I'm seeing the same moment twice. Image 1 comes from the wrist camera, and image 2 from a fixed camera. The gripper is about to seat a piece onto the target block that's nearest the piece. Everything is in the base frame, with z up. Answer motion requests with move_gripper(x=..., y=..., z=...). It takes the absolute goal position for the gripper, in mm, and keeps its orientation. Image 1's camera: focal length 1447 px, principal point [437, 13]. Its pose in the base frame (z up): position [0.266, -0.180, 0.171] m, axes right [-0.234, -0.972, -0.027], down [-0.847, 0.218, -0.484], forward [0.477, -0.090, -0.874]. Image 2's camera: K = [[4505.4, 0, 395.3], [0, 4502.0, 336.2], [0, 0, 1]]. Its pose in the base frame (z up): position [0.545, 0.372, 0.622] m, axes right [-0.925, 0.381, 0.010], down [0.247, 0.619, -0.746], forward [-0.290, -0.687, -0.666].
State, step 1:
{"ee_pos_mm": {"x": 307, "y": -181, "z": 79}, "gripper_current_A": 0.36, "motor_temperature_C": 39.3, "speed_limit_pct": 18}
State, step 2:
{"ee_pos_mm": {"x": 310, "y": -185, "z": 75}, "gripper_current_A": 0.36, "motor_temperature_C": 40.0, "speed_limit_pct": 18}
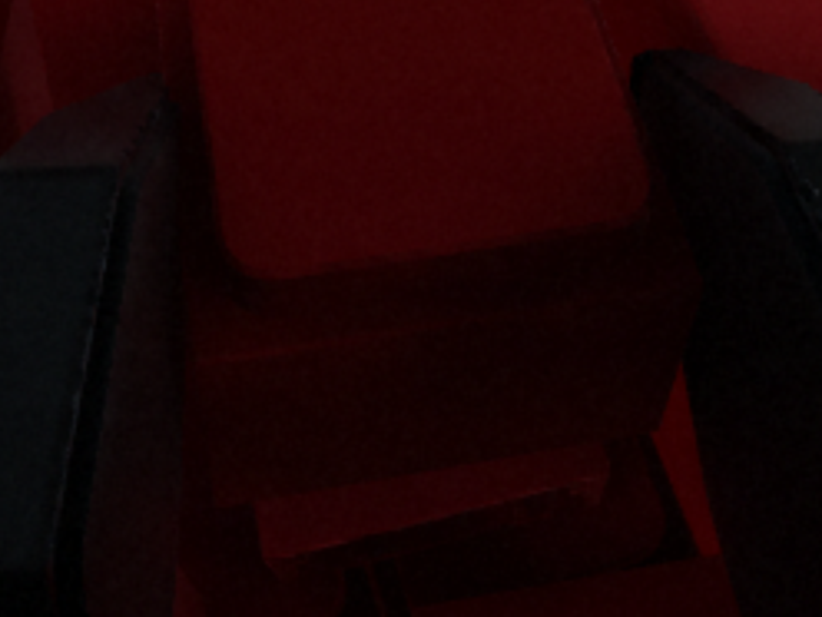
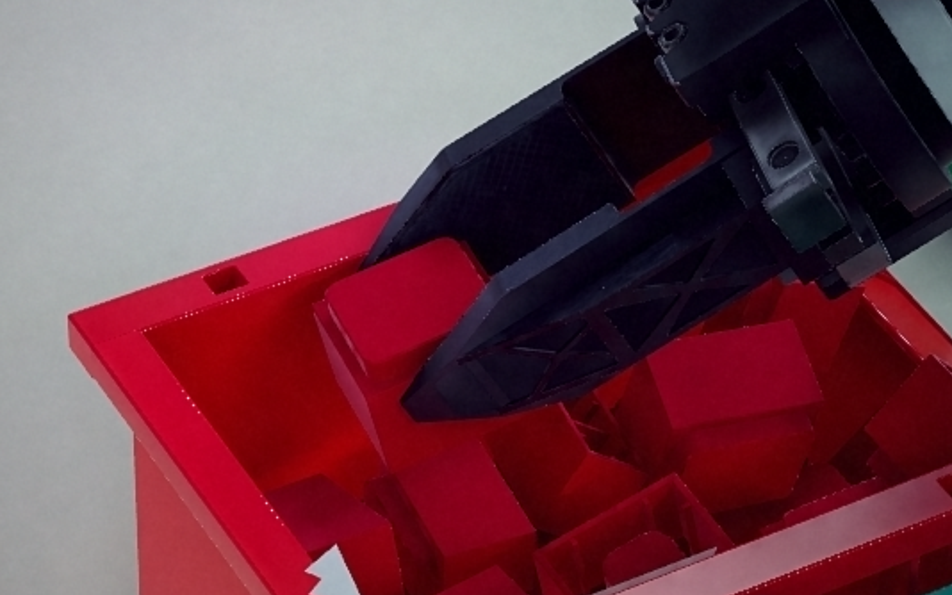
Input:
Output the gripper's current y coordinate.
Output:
-185 mm
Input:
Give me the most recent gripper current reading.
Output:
0.36 A
